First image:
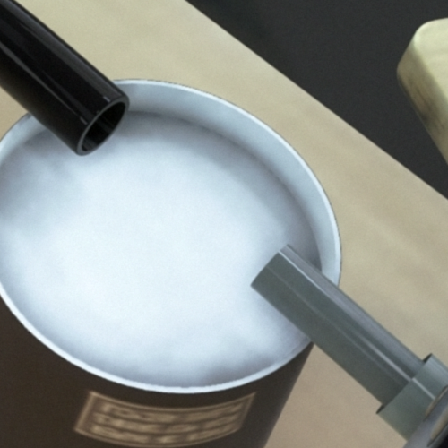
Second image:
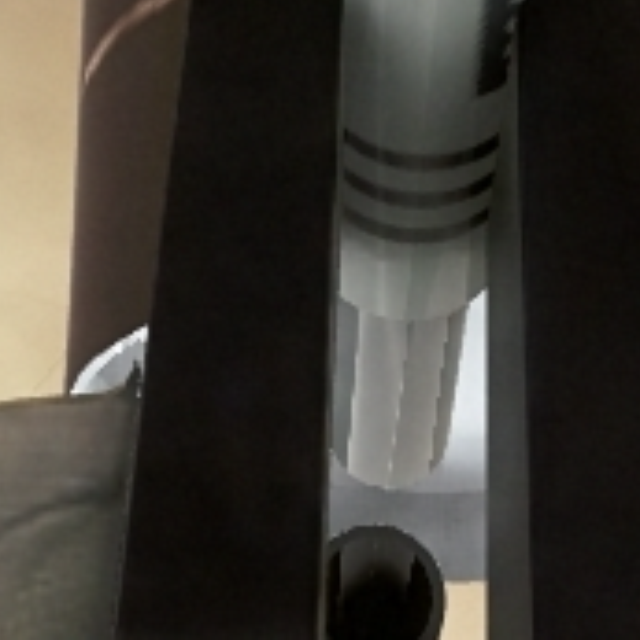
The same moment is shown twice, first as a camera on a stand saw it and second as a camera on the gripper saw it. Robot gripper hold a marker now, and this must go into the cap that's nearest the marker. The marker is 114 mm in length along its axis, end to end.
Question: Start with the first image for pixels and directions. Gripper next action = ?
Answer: Move the marker 0.7 mm down in the image. Then push it straight in.
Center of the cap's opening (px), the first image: (103, 126)
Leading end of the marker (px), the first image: (269, 265)
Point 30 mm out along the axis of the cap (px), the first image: (240, 245)
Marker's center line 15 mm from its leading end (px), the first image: (343, 330)
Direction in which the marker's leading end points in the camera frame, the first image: [-0.72, -0.66, 0.22]
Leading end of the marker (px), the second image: (388, 427)
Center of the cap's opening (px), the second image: (374, 596)
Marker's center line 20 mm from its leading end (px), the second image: (401, 285)
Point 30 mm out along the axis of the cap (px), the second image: (393, 455)
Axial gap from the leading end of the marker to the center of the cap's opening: 35.4 mm
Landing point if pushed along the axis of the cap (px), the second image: (366, 599)
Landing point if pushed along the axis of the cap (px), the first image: (106, 123)
